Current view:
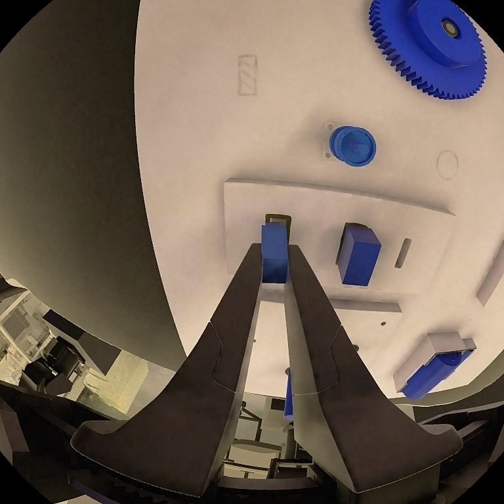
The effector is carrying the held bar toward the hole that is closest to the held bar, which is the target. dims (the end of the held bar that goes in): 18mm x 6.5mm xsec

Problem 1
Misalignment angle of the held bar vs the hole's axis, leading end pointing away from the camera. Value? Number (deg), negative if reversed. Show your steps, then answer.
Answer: If it were straight, the held bar would be seen about 29° from end-on
It's seen about 22° from end-on
Its back end leans 29 - 22 = 7° towards the camera, so its leading end points away from the camera
So: 7
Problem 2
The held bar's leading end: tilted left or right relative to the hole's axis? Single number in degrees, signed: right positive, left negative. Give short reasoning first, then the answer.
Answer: Leading end at (272, 241)
20 mm back along its center line: (273, 262)
If it were straight, that would be at (266, 266)
The difference has a component of 6.1 px right
At about 2.75 px/mm, that's 6.1 / 2.75 = 2.2 mm
Its back end leans asin(2.2 / 20) = 6° that way, so its leading end points left
So: -6
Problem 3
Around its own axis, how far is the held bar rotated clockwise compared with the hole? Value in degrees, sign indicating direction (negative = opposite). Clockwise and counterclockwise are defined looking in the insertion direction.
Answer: -3
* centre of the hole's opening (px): (276, 238)
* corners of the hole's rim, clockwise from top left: (270, 217), (286, 219), (283, 256), (267, 255)
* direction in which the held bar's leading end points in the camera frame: [0.05, -0.42, 0.90]
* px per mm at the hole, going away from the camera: 1.9
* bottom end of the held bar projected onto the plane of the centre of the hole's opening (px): (273, 236)
